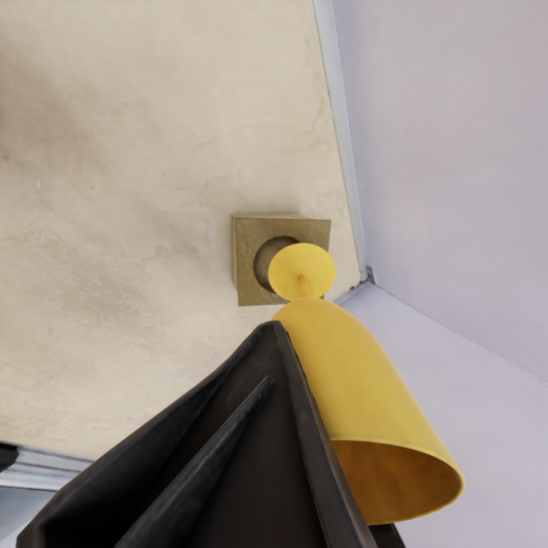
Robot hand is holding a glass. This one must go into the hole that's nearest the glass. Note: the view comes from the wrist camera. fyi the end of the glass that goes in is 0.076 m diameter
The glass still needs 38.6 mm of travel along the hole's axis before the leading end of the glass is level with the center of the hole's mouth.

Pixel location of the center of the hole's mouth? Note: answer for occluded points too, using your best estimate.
x=282, y=266

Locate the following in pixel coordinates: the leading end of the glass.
x=301, y=274

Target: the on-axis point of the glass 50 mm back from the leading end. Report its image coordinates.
x=304, y=300

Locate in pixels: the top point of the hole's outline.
x=283, y=235

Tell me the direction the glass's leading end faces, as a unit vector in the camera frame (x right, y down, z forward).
[0.06, -0.48, 0.88]

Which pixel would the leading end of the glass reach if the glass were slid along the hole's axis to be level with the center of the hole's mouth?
x=292, y=267

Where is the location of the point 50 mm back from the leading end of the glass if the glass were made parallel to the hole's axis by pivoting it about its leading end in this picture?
x=317, y=288

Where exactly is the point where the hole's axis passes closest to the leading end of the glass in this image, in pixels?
x=289, y=273

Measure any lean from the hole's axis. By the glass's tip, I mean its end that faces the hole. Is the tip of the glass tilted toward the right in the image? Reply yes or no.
yes

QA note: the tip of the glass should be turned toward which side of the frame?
Left

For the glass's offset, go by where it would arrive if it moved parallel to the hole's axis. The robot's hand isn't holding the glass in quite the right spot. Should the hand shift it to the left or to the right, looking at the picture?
It should shift it to the left.

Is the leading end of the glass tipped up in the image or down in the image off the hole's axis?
up

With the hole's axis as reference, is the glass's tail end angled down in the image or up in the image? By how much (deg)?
down, 14°
